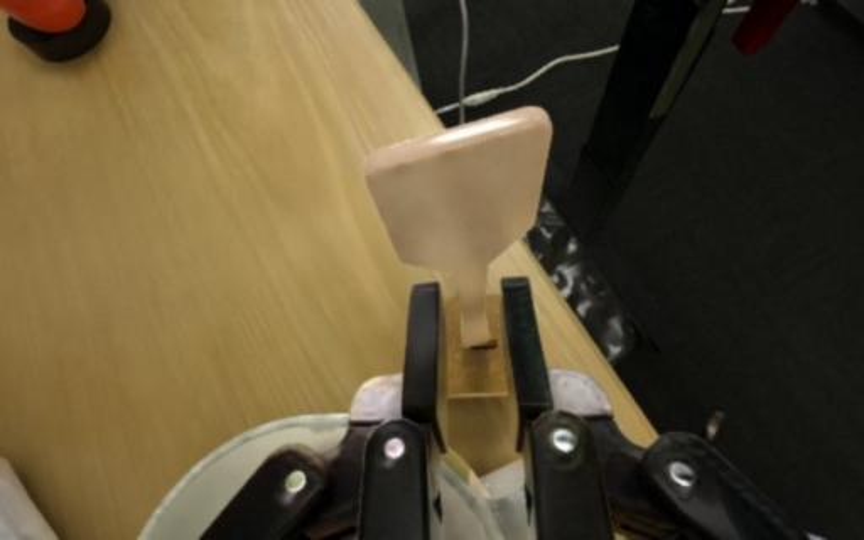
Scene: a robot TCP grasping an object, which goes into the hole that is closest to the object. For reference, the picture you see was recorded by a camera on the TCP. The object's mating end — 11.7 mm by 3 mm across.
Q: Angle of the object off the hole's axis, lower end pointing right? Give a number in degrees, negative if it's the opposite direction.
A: -1
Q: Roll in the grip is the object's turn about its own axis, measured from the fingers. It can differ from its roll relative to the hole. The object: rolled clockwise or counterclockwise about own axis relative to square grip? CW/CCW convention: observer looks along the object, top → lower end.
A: Counterclockwise
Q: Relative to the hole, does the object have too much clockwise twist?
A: No.
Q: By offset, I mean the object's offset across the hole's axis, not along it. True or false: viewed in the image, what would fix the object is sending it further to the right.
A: True
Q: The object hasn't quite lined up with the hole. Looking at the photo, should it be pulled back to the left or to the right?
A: It should be pulled back to the right.
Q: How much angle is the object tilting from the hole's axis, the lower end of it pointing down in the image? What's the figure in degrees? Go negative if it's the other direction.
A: 0
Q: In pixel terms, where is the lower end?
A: (475, 341)
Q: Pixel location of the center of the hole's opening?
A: (482, 344)
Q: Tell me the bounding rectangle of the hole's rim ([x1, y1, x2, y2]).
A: [468, 339, 497, 349]
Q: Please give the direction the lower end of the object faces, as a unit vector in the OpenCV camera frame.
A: [0.11, 0.30, 0.95]
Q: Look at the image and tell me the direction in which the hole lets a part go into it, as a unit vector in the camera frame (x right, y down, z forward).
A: [0.13, 0.31, 0.94]
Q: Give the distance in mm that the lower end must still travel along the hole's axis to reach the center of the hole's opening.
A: Can't tell exactly from nearly end-on: probably 0 to 20 mm. A look from the side would help.
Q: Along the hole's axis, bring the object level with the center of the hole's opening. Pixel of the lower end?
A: (476, 342)
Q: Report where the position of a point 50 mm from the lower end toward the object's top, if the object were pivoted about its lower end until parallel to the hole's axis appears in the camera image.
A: (470, 316)
